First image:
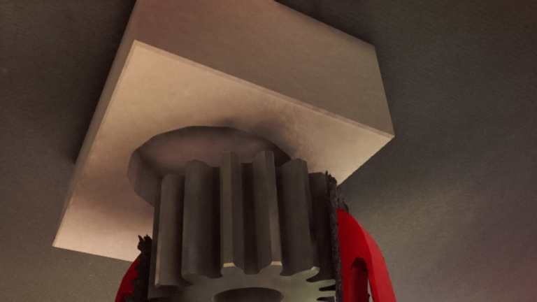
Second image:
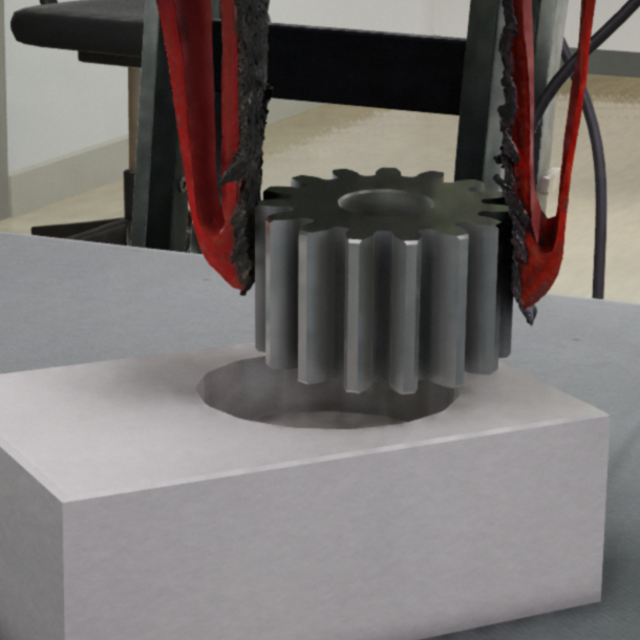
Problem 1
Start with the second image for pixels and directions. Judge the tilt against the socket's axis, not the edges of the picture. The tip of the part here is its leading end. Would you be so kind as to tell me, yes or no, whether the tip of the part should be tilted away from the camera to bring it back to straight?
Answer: No
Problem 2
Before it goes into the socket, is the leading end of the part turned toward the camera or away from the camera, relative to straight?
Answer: away
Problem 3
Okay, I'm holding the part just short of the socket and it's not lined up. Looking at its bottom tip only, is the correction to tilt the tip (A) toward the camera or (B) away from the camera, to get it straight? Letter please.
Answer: A
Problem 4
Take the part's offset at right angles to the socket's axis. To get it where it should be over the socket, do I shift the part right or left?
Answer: left
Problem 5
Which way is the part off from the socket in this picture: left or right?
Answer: right
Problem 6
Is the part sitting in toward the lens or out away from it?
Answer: in
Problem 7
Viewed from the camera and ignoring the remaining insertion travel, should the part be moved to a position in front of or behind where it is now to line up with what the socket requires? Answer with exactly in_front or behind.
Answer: behind
